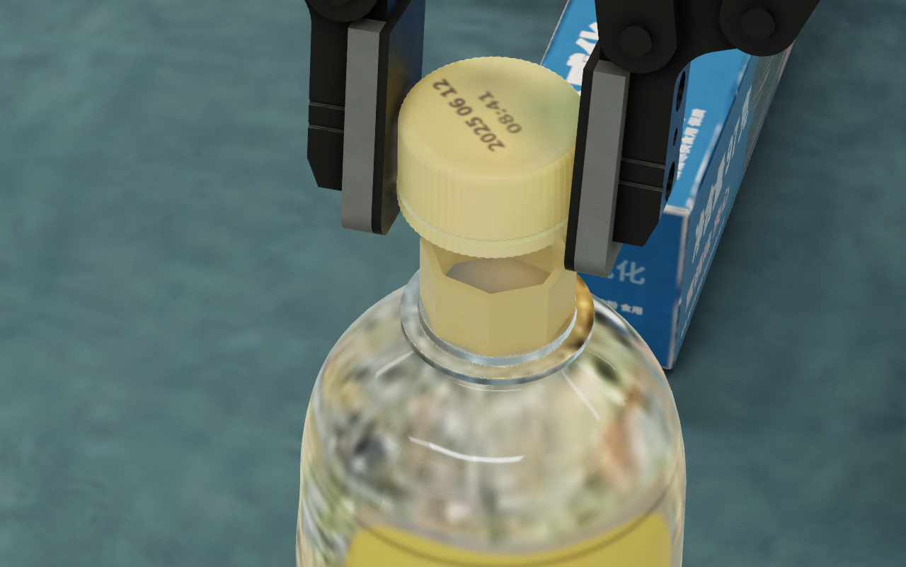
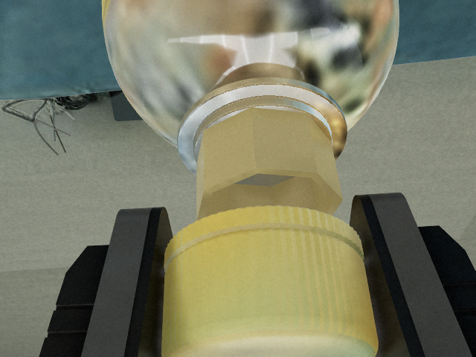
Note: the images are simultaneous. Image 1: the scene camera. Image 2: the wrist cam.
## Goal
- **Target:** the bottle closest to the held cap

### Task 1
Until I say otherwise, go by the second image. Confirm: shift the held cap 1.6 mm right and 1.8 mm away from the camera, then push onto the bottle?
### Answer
Yes. It's already straight, so go ahead.

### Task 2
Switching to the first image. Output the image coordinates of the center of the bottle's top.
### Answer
(498, 245)

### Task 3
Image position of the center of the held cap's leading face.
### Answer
(492, 193)

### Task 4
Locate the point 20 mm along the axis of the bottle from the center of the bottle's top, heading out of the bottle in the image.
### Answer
(501, 153)

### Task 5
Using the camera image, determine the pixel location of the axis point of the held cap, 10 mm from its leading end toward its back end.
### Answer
(493, 146)

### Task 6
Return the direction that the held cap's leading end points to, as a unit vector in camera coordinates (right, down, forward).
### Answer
[0.00, 0.72, 0.69]

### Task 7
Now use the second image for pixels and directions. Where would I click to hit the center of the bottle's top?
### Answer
(268, 210)

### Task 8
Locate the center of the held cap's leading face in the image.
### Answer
(262, 256)

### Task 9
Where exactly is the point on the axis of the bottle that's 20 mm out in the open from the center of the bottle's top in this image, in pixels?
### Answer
(279, 325)

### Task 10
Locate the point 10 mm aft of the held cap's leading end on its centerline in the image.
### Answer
(266, 318)

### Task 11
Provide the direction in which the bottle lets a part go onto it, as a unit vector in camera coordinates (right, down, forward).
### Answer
[-0.04, -0.81, 0.58]

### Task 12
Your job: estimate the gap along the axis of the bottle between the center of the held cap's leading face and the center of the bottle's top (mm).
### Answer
9.5

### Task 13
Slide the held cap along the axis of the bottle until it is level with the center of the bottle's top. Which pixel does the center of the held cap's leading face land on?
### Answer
(258, 205)

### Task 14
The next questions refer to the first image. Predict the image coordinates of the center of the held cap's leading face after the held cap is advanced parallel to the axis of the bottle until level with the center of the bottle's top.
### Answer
(491, 236)

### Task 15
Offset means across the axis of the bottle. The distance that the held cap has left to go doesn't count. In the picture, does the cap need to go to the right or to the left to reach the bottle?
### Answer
It needs to go to the right.

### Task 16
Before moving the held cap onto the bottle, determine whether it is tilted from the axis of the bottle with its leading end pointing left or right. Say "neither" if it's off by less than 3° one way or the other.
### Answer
neither

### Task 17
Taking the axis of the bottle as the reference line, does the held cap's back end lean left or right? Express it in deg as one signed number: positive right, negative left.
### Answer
-1
